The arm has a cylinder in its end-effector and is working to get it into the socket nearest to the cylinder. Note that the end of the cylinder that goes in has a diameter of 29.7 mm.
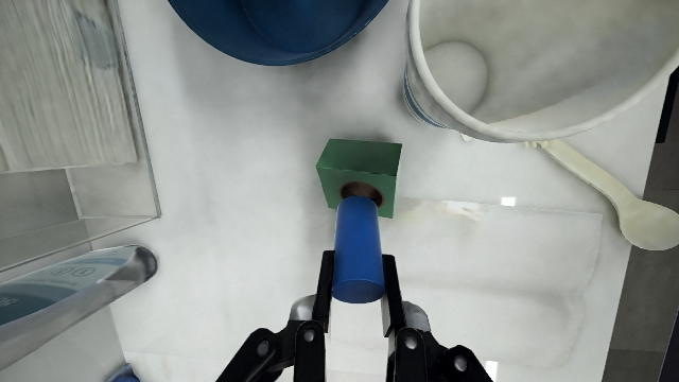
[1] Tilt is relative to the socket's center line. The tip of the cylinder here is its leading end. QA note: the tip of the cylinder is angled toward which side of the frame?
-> Left
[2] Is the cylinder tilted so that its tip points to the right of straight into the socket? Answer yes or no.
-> no
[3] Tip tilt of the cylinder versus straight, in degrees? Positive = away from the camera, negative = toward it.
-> +12°
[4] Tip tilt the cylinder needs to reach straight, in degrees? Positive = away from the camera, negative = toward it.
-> -12°
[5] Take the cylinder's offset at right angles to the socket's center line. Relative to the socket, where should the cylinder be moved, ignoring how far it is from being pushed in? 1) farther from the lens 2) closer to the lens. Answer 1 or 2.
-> 1
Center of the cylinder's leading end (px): (357, 210)
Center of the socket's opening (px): (361, 197)
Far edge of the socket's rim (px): (357, 208)
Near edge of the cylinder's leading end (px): (360, 195)
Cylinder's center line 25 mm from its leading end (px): (357, 237)
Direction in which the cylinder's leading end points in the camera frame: [0.05, -0.66, 0.75]
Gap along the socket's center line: 15 mm
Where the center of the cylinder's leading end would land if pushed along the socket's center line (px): (361, 194)
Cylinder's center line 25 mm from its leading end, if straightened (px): (348, 240)
